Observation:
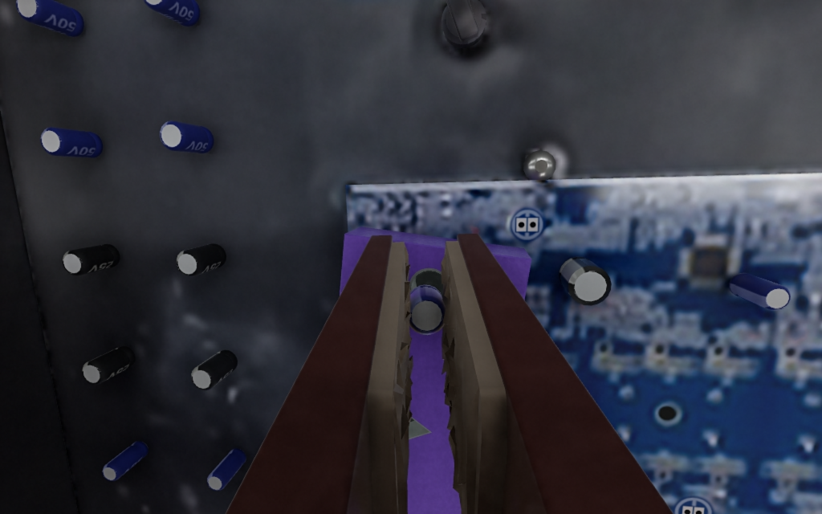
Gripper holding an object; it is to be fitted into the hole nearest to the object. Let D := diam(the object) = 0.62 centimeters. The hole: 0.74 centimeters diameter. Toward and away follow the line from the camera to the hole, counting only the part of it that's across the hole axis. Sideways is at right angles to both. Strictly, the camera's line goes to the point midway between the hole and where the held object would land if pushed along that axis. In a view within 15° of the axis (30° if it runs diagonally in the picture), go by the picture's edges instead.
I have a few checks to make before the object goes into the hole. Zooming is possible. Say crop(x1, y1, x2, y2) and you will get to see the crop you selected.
crop(380, 230, 490, 340)
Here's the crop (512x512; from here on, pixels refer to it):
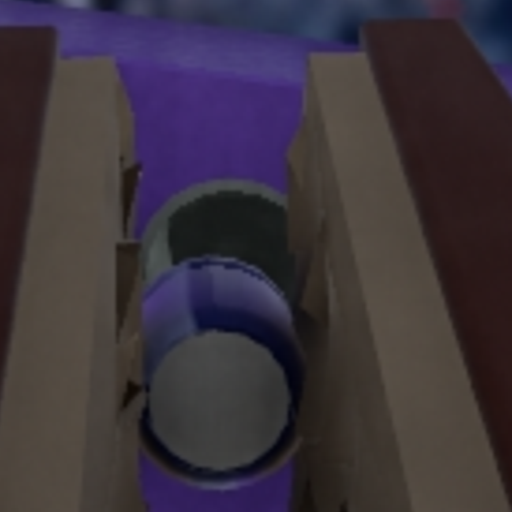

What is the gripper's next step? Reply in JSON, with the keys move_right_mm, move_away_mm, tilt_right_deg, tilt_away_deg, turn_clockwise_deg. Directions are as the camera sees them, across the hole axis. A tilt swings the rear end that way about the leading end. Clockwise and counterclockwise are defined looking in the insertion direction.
{"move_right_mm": -0.1, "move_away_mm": 0.0, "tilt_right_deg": -5, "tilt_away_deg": 8, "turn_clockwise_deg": 0}

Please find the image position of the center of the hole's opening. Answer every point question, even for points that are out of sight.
(232, 276)

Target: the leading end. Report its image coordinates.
(212, 335)

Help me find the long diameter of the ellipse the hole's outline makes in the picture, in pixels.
176 px

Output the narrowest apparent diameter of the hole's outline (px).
166 px

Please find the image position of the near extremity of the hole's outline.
(264, 197)

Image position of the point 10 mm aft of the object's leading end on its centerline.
(218, 394)

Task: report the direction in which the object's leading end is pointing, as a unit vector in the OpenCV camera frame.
[0.01, -0.09, 1.00]

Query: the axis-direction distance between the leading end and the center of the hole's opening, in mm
9 mm

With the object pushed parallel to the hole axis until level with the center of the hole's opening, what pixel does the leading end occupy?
(235, 276)

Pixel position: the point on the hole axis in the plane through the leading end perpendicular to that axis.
(208, 334)
